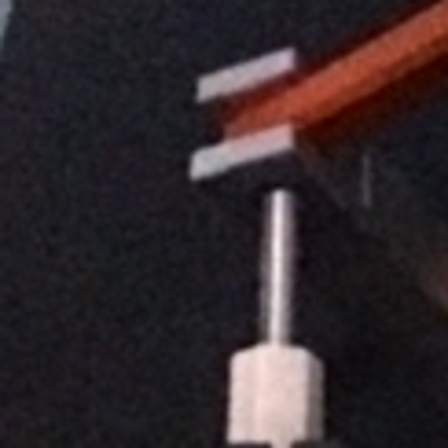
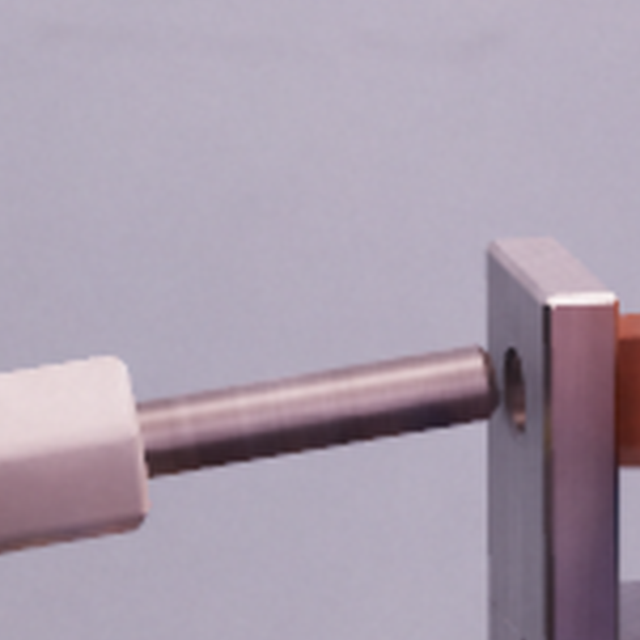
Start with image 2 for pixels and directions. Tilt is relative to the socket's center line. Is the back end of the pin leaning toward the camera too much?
No
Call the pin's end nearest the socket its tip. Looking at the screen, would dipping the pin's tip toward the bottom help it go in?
Yes
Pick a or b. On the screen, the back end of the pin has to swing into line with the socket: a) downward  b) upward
b
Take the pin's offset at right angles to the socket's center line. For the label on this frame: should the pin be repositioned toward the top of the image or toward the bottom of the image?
Bottom
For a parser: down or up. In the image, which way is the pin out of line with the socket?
up
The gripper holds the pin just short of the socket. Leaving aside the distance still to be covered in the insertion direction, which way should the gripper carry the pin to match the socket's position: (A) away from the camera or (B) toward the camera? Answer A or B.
A
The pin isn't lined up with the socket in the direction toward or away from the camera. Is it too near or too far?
Too near
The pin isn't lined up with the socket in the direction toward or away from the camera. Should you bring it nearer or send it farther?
Farther
